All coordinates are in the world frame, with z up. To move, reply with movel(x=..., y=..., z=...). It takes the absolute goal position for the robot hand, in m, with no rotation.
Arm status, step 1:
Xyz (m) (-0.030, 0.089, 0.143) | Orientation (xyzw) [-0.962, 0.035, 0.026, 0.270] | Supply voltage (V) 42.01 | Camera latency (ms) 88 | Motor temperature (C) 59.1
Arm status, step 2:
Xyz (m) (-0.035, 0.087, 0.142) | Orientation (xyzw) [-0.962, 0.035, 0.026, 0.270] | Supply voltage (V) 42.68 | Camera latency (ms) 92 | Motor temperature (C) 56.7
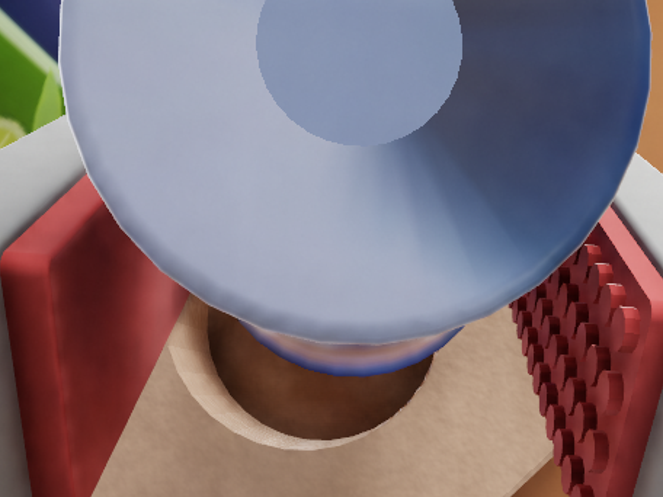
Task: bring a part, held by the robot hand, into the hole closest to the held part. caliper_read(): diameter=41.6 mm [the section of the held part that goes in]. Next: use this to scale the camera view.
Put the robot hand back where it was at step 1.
movel(x=-0.030, y=0.089, z=0.143)
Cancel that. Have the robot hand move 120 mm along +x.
movel(x=0.085, y=0.087, z=0.142)
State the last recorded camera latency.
92 ms
